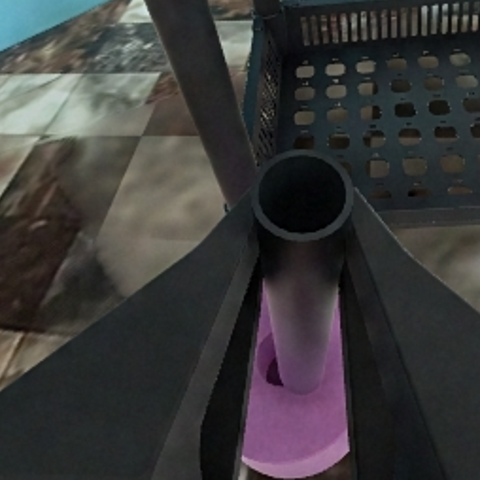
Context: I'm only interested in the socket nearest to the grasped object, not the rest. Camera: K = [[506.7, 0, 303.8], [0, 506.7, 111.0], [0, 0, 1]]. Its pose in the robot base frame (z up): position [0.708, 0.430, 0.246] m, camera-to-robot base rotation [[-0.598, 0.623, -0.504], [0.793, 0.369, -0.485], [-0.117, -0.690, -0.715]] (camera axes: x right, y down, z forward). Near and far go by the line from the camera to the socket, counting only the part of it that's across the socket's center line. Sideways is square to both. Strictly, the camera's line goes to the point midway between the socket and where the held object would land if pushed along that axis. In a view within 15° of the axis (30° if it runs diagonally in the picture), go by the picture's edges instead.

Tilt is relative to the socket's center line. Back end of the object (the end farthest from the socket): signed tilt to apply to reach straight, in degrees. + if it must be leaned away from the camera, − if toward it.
8°
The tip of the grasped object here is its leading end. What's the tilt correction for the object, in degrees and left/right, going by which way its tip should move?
4° right
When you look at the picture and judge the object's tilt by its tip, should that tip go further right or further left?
The tip should go further right.
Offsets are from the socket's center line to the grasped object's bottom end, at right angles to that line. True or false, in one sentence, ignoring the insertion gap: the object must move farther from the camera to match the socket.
True, it must move farther from the camera.
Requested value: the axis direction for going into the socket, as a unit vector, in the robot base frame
[0.00, 0.00, -1.00]
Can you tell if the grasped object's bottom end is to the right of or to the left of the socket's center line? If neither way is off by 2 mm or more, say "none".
right
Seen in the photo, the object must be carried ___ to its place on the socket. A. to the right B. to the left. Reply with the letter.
B
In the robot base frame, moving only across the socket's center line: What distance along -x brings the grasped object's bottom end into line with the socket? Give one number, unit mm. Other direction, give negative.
0
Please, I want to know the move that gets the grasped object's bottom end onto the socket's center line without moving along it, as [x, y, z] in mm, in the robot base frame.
[-0.1, -10.6, 0.0]
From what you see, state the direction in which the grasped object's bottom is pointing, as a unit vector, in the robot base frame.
[-0.01, -0.16, -0.99]
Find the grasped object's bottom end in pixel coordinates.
x=301, y=369
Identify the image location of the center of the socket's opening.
x=282, y=356
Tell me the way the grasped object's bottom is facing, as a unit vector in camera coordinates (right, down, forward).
[0.00, 0.61, 0.79]
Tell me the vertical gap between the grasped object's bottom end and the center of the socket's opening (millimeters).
4
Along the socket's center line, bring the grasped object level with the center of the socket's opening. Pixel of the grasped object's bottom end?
x=303, y=373
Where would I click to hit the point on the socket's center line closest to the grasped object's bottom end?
x=281, y=353
